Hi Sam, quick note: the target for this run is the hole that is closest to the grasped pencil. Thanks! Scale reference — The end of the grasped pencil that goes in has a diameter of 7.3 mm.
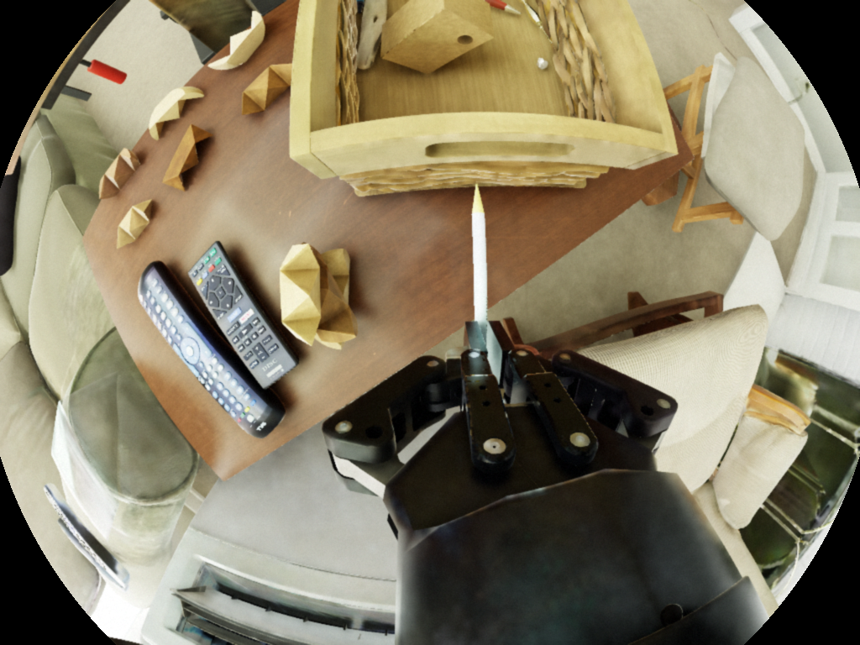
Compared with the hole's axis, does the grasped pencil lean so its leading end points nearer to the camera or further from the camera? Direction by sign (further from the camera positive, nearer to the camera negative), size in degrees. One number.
7

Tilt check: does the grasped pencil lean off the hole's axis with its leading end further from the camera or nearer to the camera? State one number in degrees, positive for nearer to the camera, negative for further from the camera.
-7

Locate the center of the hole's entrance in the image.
(465, 39)

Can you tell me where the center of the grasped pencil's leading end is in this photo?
(476, 184)

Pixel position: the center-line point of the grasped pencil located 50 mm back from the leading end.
(480, 266)

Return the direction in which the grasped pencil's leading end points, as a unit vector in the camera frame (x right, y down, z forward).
[-0.02, -1.00, -0.09]

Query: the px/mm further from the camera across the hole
0.8

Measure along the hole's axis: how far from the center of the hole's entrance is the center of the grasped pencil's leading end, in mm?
110.7 mm

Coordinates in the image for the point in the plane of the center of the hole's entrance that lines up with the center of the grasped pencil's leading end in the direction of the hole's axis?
(467, 40)

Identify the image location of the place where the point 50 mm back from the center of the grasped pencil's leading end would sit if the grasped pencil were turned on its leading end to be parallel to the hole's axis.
(478, 266)

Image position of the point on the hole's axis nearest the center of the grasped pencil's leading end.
(473, 183)
